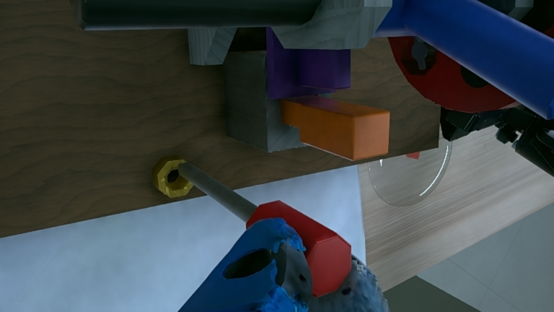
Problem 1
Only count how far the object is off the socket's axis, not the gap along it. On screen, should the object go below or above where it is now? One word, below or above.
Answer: below

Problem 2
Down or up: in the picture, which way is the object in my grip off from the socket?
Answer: up

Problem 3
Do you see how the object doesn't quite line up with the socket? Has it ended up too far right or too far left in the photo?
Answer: It's ended up too far right.
